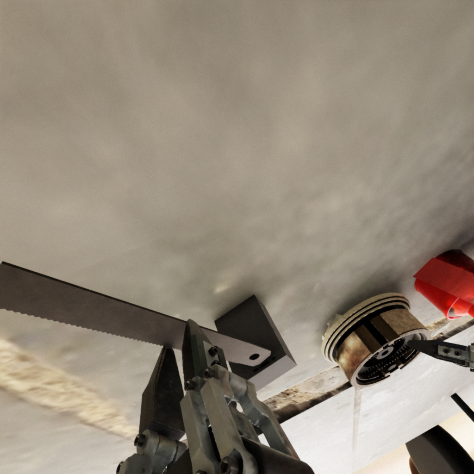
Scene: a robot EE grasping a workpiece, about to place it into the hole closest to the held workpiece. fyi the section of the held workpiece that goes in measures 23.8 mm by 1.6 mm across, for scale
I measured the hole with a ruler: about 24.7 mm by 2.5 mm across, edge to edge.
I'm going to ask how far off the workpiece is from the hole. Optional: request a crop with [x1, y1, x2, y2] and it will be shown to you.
[210, 310, 310, 410]
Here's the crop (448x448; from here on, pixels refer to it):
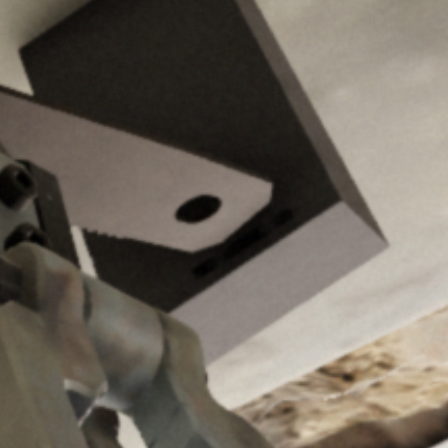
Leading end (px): (243, 218)
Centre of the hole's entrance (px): (242, 243)
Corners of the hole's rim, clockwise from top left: (191, 270), (288, 206), (294, 216), (195, 281)
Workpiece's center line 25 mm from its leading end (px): (173, 199)
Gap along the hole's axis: 5 mm
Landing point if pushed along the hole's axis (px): (252, 225)
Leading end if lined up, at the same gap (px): (233, 236)

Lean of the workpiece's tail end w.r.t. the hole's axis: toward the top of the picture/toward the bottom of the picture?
Down

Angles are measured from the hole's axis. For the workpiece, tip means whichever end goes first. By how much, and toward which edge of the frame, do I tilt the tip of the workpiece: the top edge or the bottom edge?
8° toward the bottom edge

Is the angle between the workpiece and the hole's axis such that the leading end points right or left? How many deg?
10° right

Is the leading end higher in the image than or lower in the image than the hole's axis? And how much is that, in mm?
3 mm higher

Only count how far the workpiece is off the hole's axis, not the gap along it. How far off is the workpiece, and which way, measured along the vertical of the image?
3 mm toward the top
